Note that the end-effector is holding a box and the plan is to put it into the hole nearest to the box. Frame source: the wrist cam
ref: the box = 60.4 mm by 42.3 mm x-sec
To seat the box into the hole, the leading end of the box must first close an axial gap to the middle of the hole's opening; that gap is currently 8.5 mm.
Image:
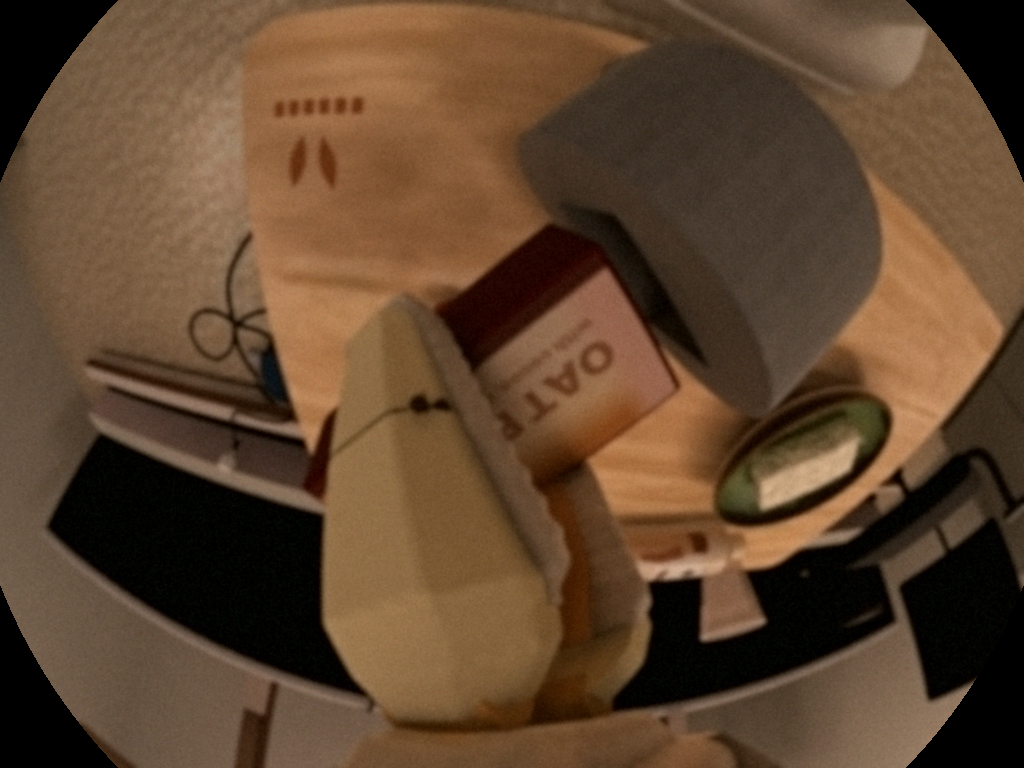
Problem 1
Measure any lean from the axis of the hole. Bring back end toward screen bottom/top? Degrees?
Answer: Toward screen bottom, 4°
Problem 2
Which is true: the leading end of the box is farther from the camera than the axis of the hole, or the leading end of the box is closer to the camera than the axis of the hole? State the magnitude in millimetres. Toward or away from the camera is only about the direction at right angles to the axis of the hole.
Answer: 2 mm farther
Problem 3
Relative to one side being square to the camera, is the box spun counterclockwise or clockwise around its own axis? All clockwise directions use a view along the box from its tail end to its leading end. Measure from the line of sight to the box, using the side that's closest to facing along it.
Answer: clockwise
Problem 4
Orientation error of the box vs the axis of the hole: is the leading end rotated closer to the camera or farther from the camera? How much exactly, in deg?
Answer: 1° farther
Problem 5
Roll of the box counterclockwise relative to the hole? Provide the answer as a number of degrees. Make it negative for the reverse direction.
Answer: 0
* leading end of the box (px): (618,300)
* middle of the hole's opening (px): (636,281)
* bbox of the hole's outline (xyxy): [556, 202, 711, 371]
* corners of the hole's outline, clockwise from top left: (556,202), (615,214), (711,371), (646,321)
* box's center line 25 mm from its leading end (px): (559,346)
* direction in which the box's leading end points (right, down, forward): [0.78, -0.60, -0.18]
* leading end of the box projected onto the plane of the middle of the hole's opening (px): (636,284)
